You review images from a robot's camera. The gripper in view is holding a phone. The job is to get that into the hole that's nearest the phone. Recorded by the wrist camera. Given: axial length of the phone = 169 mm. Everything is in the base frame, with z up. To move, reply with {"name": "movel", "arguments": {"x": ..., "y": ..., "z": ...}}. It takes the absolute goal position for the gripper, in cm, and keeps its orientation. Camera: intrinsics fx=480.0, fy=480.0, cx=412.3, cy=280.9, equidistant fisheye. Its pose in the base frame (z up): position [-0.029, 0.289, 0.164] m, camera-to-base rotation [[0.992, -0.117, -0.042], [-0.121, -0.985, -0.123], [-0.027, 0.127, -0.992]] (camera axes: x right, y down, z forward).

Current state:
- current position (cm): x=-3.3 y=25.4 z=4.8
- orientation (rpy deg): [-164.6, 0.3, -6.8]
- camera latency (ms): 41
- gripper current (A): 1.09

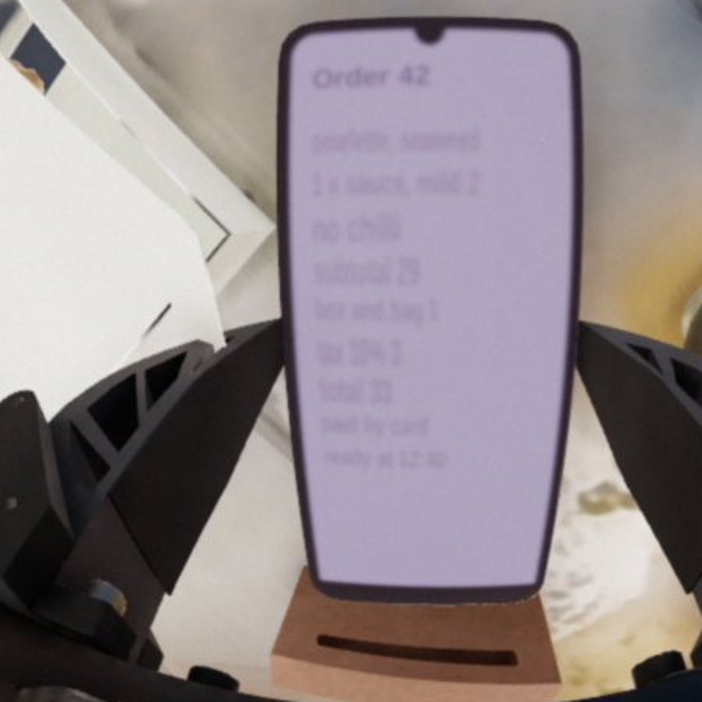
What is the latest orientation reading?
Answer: [-164.6, 0.3, -6.8]
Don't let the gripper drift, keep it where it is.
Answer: {"name": "movel", "arguments": {"x": -3.3, "y": 25.4, "z": 4.8}}
